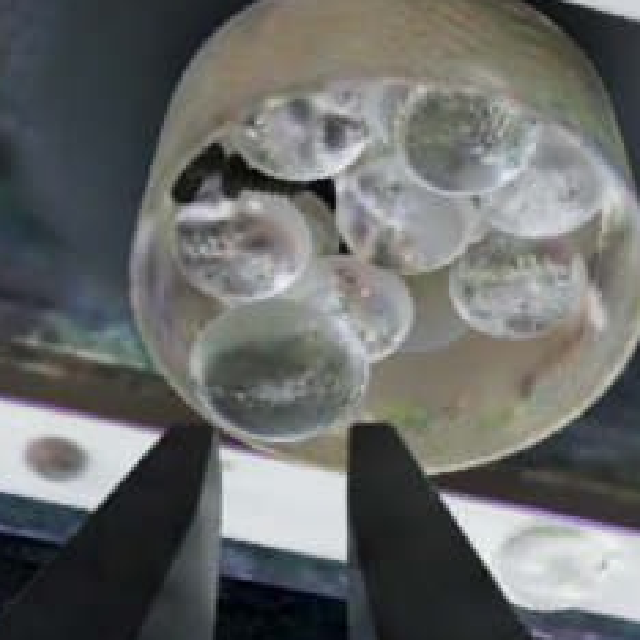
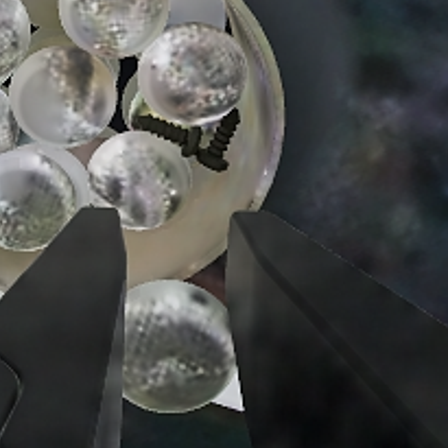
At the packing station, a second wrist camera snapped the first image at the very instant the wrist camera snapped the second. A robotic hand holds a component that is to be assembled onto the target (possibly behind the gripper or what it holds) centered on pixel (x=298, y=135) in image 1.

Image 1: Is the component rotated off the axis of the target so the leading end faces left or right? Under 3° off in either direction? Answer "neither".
neither
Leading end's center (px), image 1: (278, 363)
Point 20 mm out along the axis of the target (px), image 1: (291, 258)
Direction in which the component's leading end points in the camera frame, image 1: [-0.01, -0.62, 0.79]
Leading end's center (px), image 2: (167, 341)
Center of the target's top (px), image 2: (140, 191)
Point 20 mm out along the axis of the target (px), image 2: (152, 268)
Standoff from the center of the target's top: 34.6 mm
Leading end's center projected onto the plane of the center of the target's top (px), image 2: (143, 192)
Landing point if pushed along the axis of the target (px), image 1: (293, 134)
